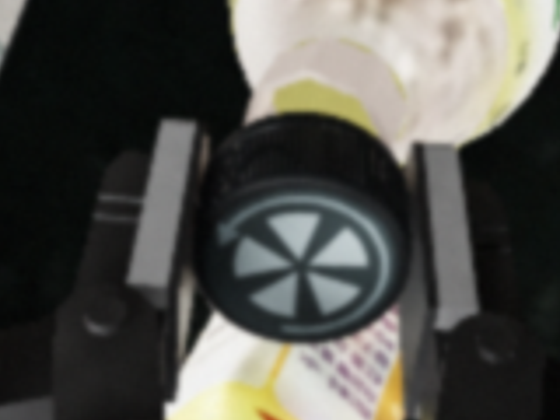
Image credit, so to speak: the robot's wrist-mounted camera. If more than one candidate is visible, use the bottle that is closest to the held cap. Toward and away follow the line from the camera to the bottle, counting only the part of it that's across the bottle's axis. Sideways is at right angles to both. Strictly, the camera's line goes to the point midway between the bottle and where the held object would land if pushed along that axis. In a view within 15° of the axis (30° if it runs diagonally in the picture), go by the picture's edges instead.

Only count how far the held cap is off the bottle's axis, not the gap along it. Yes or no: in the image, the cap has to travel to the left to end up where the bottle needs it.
Yes

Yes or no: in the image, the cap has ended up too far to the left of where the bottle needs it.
No

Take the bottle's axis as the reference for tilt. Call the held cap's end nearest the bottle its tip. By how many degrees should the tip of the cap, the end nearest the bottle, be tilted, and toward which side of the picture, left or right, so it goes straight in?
15° to the right

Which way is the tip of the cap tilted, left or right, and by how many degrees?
Left, 15 degrees

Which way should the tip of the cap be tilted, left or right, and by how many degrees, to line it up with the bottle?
Right, 15 degrees
